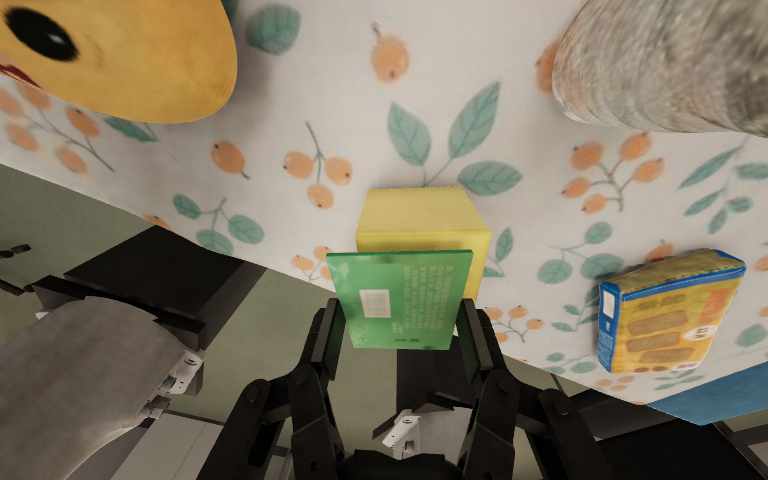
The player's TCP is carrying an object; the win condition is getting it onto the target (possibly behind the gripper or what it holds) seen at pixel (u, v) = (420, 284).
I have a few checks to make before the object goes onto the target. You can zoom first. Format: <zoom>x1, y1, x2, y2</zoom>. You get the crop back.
<zoom>230, 150, 510, 430</zoom>
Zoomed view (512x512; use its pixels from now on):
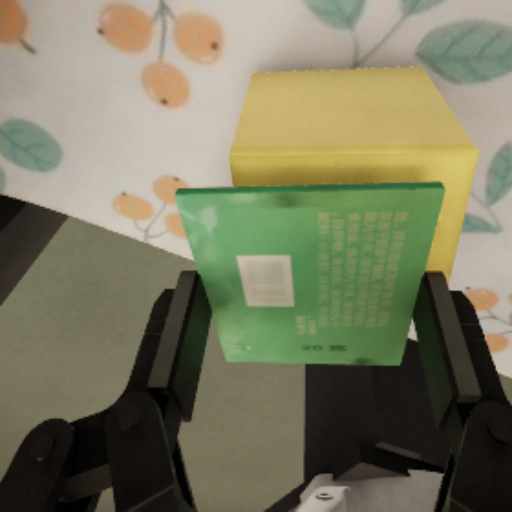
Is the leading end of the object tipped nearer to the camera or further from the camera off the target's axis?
nearer
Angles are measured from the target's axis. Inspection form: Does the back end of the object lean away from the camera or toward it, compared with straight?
The back end leans 7° away from the camera.
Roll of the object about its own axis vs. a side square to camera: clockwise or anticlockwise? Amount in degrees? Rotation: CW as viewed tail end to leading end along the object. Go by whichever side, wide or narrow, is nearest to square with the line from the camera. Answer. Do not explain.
anticlockwise, 2°
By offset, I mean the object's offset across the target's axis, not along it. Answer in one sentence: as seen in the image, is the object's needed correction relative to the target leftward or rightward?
Its needed correction is rightward.
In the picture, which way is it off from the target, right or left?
left
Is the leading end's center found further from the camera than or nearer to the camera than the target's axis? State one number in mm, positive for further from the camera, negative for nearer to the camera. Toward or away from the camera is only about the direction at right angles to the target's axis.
11.2
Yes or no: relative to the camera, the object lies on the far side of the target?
Yes
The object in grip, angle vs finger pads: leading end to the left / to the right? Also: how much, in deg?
Hard to tell from this view: probably between 15° left and 31° right. A closer look or another angle would help.
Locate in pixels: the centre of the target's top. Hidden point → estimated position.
(347, 245)
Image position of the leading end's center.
(308, 288)
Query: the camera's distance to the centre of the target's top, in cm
13.8 cm
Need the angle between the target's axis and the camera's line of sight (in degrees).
44°
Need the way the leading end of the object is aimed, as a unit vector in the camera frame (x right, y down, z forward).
[0.05, -0.64, 0.76]
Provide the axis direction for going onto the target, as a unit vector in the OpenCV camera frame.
[0.06, -0.54, 0.84]
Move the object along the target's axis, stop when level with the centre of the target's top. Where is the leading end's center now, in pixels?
(308, 270)
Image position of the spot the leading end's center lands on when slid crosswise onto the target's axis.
(349, 263)
